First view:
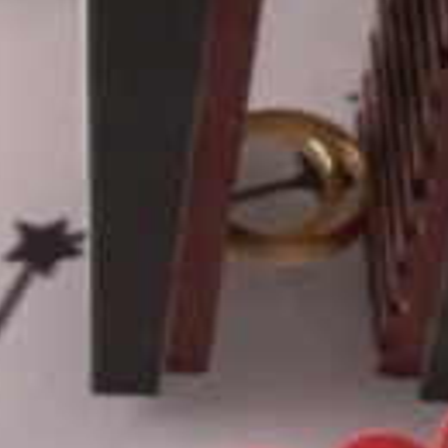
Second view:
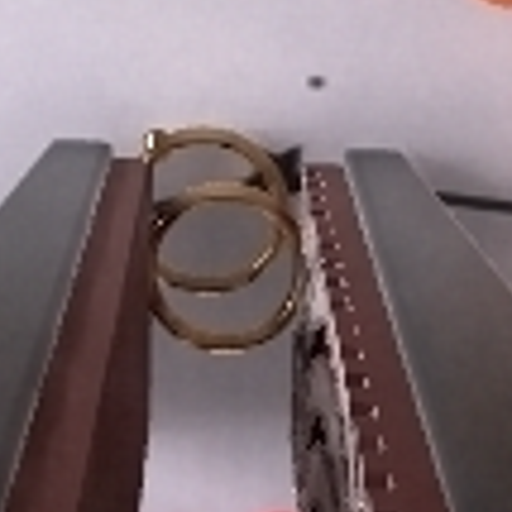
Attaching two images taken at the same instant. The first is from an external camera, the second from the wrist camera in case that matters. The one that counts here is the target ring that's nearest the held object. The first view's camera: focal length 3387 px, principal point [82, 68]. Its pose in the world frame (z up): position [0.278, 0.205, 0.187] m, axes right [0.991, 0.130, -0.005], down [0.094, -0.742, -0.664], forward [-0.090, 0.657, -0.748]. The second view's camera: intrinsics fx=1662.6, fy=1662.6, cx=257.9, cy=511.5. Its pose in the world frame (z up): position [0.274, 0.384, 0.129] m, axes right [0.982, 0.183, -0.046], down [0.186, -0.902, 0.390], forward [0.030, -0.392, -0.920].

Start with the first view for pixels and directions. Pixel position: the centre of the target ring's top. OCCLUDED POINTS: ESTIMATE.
[249, 171]

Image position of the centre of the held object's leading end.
[287, 195]

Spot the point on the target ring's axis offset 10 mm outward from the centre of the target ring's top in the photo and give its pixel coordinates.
[254, 75]

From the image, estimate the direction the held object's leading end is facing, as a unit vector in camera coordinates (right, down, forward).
[-0.06, 0.66, 0.75]

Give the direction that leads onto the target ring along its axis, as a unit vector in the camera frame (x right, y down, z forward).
[0.01, 0.66, 0.75]

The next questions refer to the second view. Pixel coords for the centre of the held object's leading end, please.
[229, 262]

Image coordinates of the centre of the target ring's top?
[200, 210]

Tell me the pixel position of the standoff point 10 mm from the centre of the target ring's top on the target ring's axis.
[189, 242]

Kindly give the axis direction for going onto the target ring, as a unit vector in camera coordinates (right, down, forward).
[0.05, -0.39, 0.92]

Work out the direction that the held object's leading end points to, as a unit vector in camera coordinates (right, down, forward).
[-0.02, -0.40, 0.92]

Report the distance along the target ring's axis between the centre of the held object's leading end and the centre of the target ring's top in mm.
1.6 mm

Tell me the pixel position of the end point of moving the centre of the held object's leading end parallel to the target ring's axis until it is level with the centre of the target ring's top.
[230, 257]

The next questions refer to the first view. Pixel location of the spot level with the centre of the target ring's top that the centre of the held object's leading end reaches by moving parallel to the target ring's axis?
[286, 210]

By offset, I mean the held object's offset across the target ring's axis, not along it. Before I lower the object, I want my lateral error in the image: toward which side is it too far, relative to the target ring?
The right.

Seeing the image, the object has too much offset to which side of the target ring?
The right

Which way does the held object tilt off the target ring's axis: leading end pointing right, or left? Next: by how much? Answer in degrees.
left, 4°

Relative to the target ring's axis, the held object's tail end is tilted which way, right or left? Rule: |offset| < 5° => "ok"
ok

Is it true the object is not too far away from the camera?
Yes

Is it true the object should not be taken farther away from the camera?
No
